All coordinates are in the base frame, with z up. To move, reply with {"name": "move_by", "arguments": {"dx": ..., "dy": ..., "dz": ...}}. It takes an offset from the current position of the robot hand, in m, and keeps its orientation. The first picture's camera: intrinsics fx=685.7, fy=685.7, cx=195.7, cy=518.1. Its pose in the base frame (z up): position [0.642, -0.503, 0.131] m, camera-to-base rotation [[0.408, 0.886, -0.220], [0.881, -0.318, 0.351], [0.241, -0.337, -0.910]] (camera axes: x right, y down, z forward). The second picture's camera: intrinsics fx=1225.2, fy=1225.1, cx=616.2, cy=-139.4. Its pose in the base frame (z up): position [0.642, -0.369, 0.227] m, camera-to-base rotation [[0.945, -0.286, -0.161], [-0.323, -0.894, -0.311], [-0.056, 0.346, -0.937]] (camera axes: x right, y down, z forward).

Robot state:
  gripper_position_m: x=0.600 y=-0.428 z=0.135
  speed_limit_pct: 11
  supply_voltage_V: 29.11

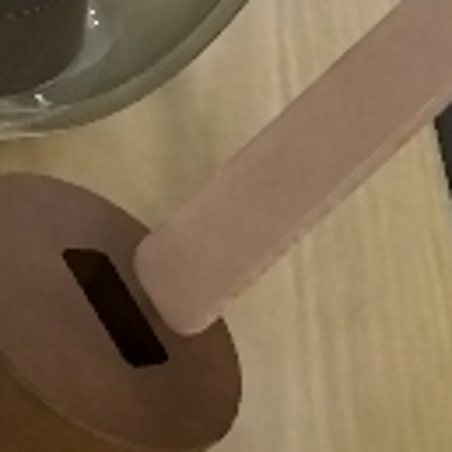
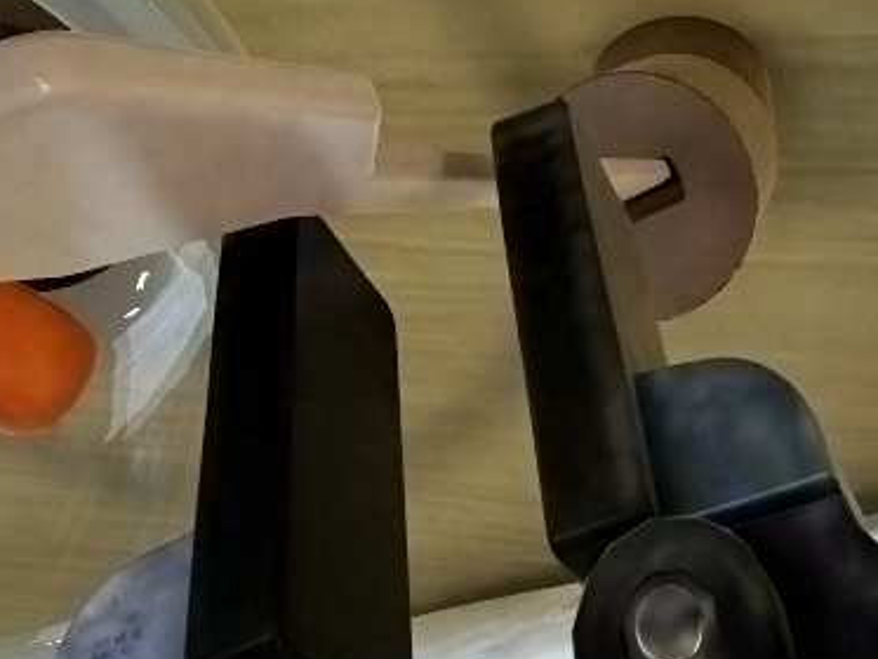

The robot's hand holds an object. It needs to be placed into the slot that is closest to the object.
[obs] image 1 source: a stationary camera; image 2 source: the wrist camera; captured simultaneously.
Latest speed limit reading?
11%
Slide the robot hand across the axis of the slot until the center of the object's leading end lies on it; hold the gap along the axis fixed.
{"name": "move_by", "arguments": {"dx": -0.002, "dy": -0.002, "dz": 0.001}}
